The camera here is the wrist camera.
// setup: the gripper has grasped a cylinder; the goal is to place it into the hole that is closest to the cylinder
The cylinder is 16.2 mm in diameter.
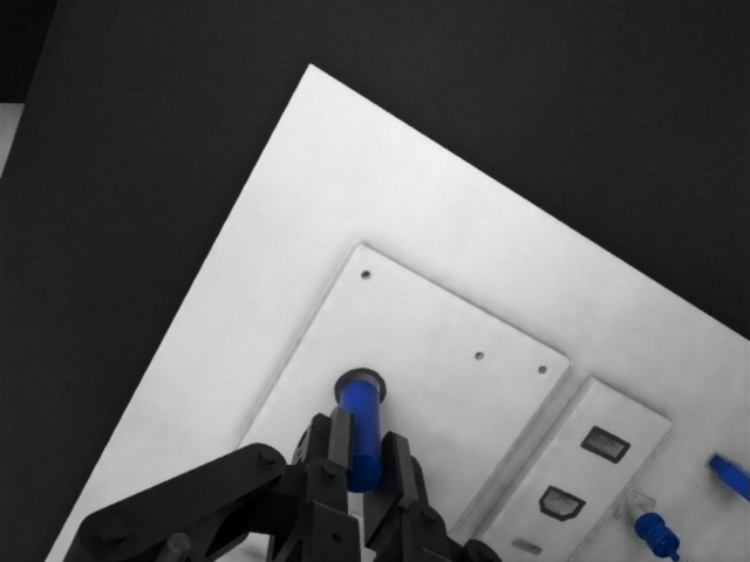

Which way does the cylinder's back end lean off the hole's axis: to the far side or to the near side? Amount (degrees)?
0°
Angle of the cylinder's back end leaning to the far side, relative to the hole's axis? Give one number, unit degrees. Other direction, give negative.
0
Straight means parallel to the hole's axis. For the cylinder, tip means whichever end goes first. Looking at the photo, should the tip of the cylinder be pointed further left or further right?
It should be pointed further left.
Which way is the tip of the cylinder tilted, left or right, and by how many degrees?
Right, 7 degrees
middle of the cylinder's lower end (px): [360, 397]
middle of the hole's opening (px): [359, 391]
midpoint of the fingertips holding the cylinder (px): [358, 453]
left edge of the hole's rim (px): [339, 395]
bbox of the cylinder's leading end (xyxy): [340, 379, 379, 414]
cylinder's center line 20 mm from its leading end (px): [359, 424]
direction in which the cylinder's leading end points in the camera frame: [-0.01, -0.33, 0.94]
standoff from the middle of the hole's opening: 4.0 mm
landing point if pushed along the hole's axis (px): [359, 392]
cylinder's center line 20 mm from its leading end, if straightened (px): [365, 423]
